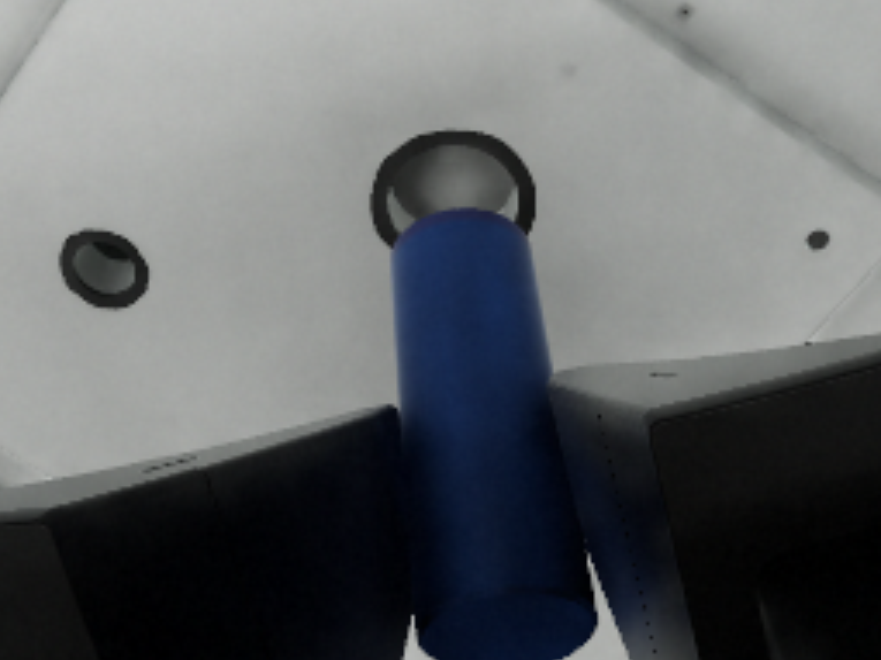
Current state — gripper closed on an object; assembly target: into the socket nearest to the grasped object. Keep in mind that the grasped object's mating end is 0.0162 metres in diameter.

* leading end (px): [460, 256]
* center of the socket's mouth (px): [453, 203]
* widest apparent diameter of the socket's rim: 131 px
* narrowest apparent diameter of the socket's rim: 113 px
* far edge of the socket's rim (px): [455, 258]
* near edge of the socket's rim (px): [451, 144]
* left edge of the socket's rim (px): [387, 204]
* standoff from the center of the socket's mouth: 24.1 mm
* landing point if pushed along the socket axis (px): [457, 161]
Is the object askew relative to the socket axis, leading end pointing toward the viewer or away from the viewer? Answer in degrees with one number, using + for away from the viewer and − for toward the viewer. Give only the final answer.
-14
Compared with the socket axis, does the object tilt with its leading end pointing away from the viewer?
no
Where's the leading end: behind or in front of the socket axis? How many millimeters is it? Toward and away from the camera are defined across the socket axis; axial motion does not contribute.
in front, 6.1 mm
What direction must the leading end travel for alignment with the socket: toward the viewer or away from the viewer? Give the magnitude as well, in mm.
away, 6.1 mm
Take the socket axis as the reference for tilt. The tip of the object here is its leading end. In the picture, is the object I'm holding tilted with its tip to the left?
Yes
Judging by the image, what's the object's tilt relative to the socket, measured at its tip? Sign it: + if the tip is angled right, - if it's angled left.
-3°
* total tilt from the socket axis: 14°
